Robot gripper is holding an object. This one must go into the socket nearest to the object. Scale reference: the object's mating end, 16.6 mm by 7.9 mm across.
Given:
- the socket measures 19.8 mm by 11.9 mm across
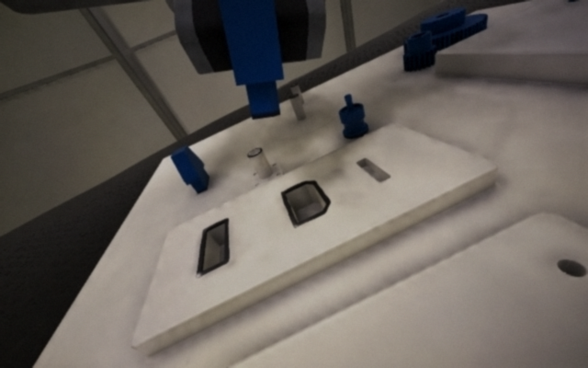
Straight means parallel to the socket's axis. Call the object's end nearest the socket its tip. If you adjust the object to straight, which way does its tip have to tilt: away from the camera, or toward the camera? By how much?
Away from the camera, 7 degrees
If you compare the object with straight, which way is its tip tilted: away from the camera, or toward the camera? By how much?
Toward the camera, 7 degrees
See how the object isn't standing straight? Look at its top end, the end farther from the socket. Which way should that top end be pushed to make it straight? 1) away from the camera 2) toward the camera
2
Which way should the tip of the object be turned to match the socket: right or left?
Right
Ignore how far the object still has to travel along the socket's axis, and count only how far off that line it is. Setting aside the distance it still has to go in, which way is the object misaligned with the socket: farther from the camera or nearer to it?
Farther
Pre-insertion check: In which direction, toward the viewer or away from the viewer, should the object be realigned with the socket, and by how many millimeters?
Toward the viewer, 4.5 mm
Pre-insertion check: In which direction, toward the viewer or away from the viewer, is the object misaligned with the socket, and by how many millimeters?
Away from the viewer, 4.5 mm
